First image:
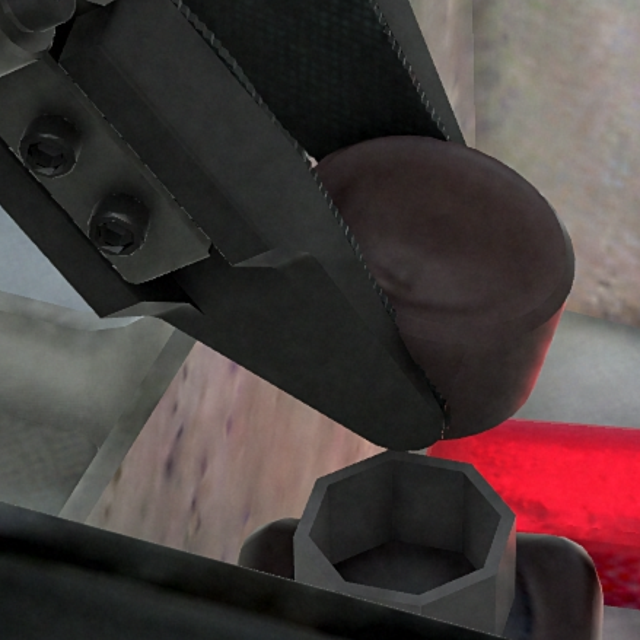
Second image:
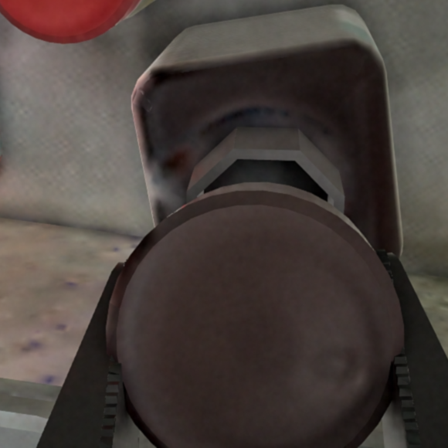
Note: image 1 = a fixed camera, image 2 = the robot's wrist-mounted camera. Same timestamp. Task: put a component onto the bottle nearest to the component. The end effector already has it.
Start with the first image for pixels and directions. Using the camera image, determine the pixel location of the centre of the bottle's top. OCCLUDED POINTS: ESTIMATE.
[405, 525]
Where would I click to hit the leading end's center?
[400, 338]
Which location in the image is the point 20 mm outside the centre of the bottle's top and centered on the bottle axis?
[404, 379]
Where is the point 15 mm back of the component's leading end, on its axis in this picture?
[438, 231]
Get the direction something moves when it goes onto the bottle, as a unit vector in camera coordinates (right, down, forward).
[0.02, 0.77, 0.64]
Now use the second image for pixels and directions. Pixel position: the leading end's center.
[258, 309]
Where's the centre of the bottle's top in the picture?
[263, 224]
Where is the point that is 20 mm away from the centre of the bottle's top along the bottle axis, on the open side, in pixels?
[261, 286]
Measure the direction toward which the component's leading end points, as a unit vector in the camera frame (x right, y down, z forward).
[0.08, -0.07, 0.99]
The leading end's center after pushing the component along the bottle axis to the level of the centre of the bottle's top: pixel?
[262, 227]
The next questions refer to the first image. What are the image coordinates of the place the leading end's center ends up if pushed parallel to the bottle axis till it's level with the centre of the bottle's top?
[402, 523]
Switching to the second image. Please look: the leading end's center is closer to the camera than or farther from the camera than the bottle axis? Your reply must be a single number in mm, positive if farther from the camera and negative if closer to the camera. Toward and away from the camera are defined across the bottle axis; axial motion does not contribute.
0
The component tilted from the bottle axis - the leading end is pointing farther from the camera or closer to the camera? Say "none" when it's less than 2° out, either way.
Farther
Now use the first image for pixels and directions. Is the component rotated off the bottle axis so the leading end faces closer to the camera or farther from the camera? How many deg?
Farther, 4°
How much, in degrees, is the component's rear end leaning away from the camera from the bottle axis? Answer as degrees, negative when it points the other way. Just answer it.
-4
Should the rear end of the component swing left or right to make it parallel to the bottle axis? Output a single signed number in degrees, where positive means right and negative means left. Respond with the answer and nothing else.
-14
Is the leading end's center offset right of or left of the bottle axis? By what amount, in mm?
0 mm
